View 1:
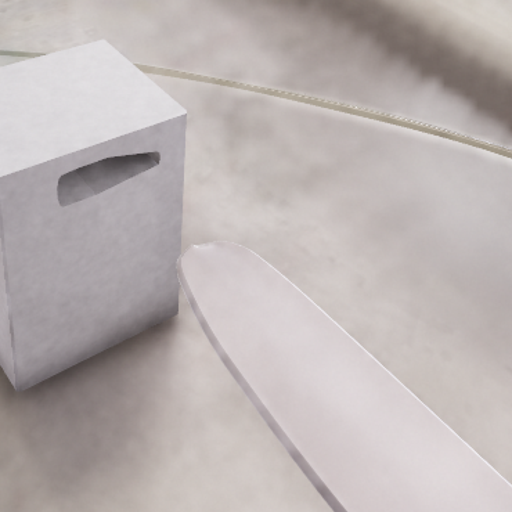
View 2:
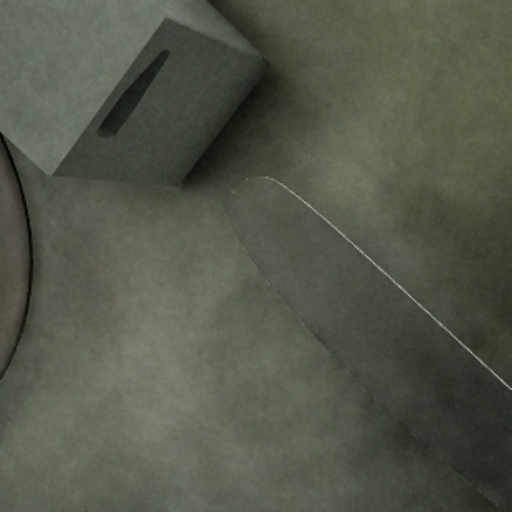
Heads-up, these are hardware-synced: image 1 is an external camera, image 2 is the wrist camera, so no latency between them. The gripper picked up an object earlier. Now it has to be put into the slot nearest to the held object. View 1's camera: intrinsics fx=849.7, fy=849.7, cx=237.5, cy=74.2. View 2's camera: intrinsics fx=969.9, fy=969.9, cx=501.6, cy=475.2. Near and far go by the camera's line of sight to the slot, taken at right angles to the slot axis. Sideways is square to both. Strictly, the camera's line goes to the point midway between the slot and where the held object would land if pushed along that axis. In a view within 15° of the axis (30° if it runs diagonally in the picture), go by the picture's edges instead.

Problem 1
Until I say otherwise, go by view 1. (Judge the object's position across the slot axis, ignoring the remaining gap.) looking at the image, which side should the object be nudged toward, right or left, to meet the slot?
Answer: left

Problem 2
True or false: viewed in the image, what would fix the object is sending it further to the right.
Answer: False

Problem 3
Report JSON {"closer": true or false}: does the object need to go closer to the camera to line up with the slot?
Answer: {"closer": false}

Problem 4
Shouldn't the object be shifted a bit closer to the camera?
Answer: No

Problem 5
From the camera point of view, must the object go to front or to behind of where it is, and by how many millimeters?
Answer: To behind, 1.8 mm
